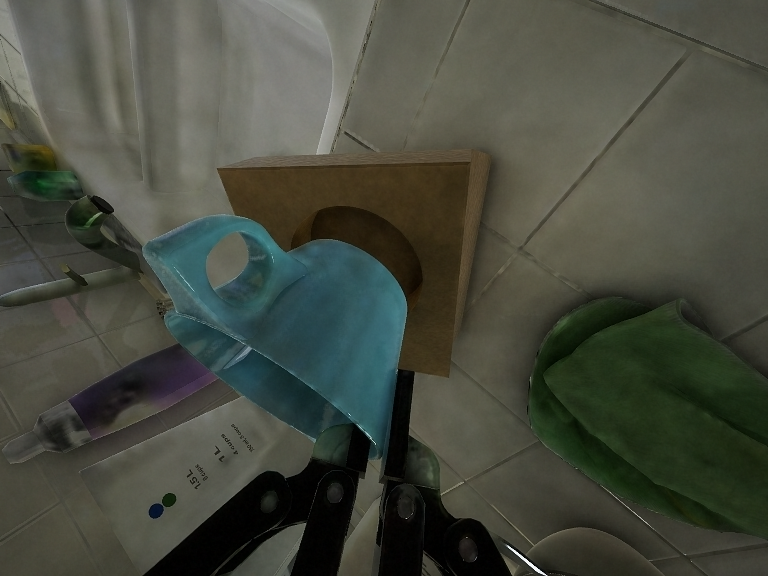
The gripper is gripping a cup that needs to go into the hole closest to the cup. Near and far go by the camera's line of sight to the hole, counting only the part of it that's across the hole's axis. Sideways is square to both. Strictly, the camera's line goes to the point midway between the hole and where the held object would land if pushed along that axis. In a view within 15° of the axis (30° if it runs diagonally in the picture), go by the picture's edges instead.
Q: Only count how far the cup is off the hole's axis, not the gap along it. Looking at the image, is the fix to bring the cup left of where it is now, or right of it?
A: The fix is to bring it left.
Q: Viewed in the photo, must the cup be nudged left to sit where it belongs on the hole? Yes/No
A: Yes
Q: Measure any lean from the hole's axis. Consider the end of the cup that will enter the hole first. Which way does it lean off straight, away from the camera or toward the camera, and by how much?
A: Toward the camera, 14°
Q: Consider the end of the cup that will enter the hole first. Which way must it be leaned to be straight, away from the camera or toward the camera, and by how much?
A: Away from the camera, 14°
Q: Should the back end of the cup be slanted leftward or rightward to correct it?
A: It should be slanted rightward.
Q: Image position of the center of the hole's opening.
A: (353, 275)
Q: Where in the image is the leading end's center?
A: (351, 289)
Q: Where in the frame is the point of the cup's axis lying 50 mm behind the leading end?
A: (293, 366)
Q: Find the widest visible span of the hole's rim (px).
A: 141 px
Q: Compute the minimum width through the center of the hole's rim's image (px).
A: 110 px
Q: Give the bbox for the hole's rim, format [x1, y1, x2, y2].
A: [290, 205, 422, 326]
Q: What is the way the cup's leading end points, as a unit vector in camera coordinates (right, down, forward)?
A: [0.42, -0.66, 0.62]
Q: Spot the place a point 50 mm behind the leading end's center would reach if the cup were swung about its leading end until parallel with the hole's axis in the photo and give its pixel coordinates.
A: (307, 360)
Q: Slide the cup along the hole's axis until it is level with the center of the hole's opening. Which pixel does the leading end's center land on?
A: (358, 277)
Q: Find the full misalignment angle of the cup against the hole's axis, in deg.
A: 14°
